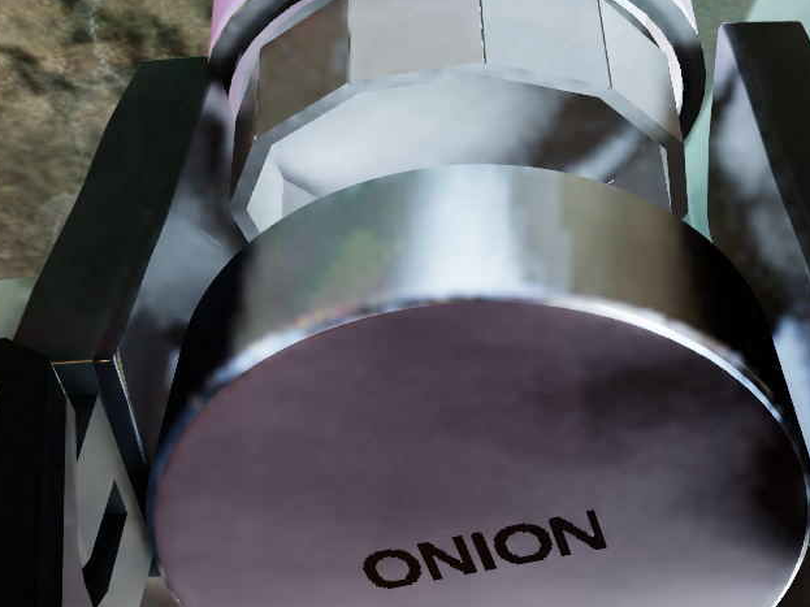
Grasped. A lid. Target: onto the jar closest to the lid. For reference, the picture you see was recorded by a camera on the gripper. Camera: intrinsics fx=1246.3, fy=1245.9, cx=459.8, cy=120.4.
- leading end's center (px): (477, 402)
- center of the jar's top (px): (461, 210)
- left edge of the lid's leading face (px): (182, 414)
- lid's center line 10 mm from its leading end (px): (480, 514)
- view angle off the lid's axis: 46.4 degrees
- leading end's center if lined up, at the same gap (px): (471, 405)
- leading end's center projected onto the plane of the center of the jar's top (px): (466, 208)
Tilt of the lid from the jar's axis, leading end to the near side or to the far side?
far side
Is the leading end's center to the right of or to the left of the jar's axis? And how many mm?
right, 0.4 mm
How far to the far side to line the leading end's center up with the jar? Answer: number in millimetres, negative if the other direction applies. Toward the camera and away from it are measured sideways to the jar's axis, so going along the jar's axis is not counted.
0.4
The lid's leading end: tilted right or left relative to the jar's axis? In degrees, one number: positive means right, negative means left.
1.2
